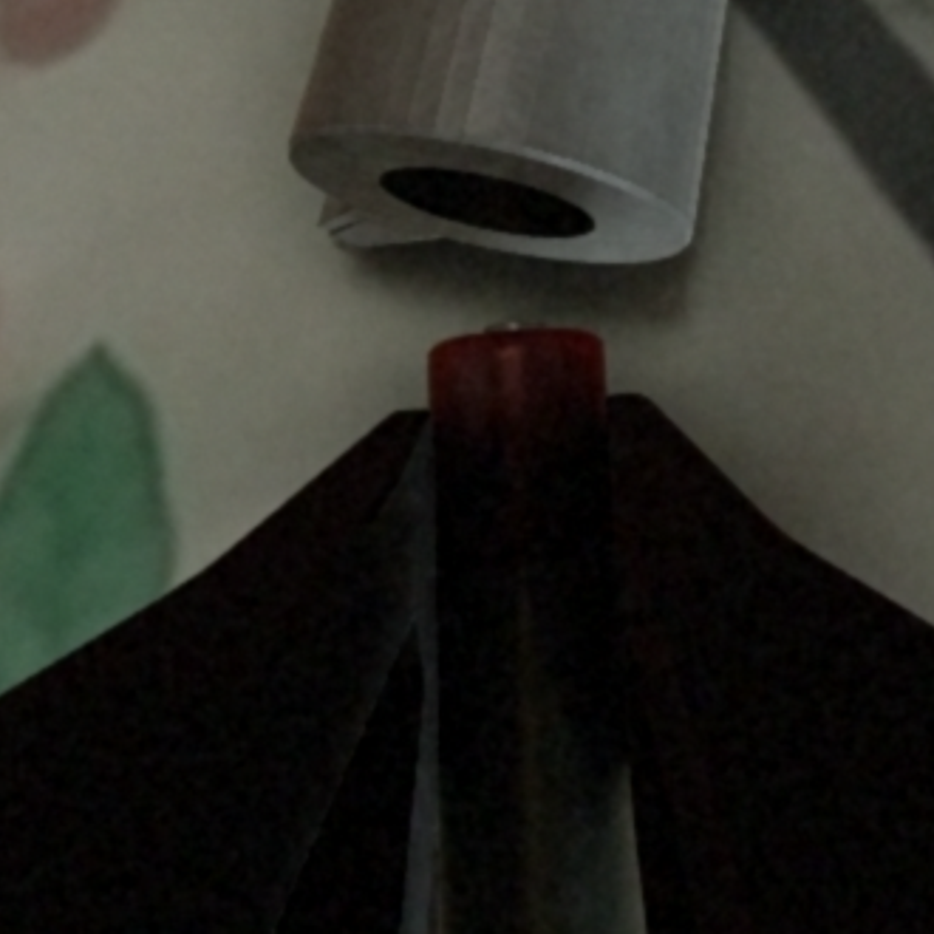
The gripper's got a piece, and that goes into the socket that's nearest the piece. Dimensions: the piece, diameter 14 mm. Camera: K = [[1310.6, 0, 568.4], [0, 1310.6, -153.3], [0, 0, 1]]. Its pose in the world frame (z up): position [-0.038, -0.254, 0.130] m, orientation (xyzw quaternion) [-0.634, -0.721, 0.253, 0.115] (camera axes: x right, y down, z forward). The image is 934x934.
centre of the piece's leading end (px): [514, 324]
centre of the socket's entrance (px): [486, 204]
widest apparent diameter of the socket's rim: 221 px
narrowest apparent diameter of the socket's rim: 52 px
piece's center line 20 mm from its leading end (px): [529, 614]
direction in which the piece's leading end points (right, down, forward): [-0.07, -0.89, 0.46]

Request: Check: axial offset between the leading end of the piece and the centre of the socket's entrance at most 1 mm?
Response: no
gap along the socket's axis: 8.3 mm
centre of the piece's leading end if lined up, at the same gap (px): [463, 309]
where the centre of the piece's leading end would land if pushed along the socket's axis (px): [536, 220]
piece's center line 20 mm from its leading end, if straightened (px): [456, 609]

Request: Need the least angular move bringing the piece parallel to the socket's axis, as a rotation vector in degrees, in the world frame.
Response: [0, -5, -15]

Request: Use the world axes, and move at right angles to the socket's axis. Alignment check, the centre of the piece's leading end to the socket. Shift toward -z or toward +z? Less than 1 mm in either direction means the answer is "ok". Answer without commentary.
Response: +z

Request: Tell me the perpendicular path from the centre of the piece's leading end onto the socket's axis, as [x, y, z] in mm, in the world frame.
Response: [-0.1, -3.7, 2.8]

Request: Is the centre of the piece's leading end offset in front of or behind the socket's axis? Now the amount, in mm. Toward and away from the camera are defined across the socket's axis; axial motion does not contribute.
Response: behind, 1.8 mm

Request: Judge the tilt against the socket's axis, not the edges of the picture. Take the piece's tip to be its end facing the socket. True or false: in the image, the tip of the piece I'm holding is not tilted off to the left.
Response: False

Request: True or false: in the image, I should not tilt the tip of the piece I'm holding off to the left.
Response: True

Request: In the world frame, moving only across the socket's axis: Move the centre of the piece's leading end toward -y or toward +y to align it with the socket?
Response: -y

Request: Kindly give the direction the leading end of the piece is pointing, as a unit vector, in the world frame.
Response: [-0.97, -0.23, 0.08]

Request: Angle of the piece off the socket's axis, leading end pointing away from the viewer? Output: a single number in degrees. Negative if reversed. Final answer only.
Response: -1

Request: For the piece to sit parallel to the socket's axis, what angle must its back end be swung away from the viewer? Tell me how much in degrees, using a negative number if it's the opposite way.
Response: -1
